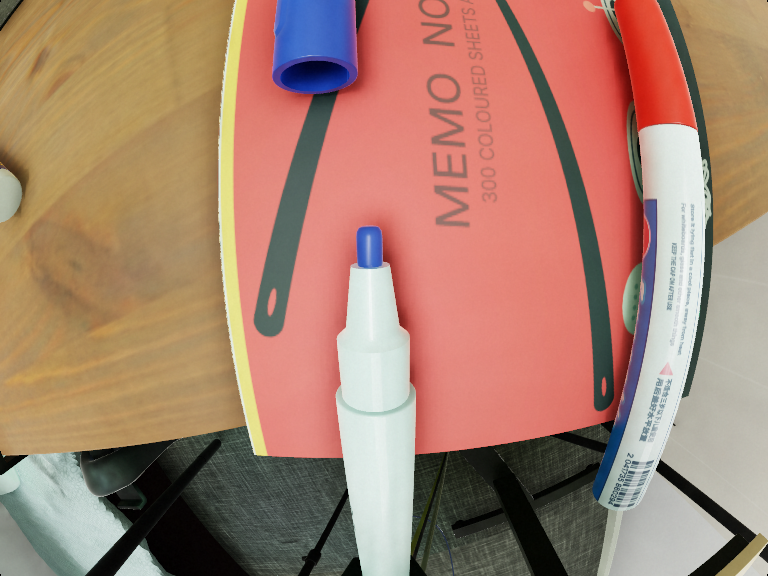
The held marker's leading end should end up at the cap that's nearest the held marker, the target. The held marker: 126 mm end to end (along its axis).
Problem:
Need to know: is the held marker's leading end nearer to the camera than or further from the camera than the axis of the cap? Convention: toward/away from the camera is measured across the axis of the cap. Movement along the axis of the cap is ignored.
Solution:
nearer
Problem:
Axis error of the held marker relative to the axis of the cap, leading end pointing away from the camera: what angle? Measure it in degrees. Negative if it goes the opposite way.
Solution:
-7
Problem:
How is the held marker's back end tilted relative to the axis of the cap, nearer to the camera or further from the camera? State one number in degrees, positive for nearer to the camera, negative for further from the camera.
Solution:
-7
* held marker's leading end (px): (368, 226)
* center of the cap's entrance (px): (314, 77)
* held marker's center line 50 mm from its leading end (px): (379, 470)
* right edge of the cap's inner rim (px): (349, 75)
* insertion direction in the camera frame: [-0.04, -0.99, -0.16]
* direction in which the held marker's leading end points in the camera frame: [-0.03, -0.96, -0.28]
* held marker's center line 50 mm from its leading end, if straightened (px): (383, 490)
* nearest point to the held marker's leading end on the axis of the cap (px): (318, 229)
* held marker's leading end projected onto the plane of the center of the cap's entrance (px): (362, 61)
